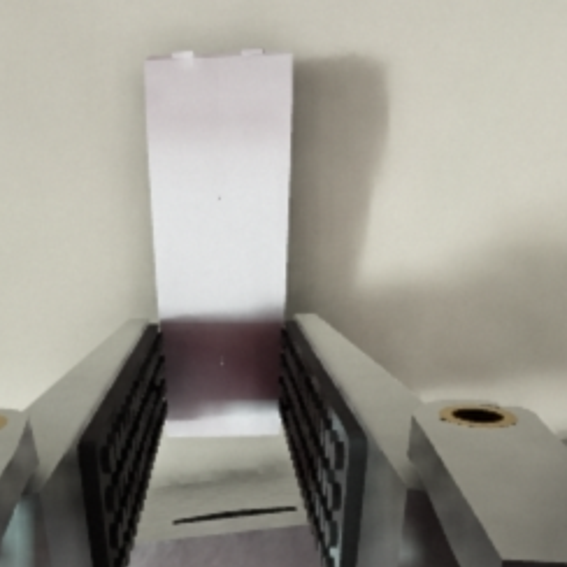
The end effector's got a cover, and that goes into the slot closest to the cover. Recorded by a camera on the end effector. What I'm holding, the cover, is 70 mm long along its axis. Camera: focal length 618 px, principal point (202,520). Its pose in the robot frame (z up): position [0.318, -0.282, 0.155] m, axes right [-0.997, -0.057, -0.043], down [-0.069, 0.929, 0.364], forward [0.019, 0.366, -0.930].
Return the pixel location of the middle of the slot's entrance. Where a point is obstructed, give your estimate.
(233,514)
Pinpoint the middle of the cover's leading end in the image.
(223,434)
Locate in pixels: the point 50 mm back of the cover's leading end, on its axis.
(219,181)
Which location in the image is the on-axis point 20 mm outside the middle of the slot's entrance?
(222,421)
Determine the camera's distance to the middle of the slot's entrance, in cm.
13.0 cm
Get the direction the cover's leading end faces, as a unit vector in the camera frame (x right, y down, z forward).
[0.03, 0.88, 0.48]
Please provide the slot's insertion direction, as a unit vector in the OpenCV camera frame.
[0.14, 0.92, 0.36]
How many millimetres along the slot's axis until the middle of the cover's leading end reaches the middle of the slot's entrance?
13.8 mm
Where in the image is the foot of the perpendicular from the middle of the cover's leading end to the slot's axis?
(225,451)
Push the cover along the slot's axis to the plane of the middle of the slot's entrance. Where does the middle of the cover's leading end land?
(230,491)
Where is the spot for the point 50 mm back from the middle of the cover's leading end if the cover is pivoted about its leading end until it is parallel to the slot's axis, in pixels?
(191,187)
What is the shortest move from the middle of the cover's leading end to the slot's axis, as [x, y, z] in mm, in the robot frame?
[-0.7, -0.1, 14.9]
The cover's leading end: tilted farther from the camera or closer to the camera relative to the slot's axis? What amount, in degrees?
farther, 8°
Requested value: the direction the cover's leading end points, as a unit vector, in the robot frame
[-0.08, 0.99, -0.13]
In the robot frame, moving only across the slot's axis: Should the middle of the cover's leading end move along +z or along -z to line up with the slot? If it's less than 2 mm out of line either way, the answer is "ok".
+z
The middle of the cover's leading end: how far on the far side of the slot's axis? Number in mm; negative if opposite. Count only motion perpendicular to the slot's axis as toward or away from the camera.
+14.9
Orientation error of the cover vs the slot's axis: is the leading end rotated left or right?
left
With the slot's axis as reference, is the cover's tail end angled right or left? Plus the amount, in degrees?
right, 6°
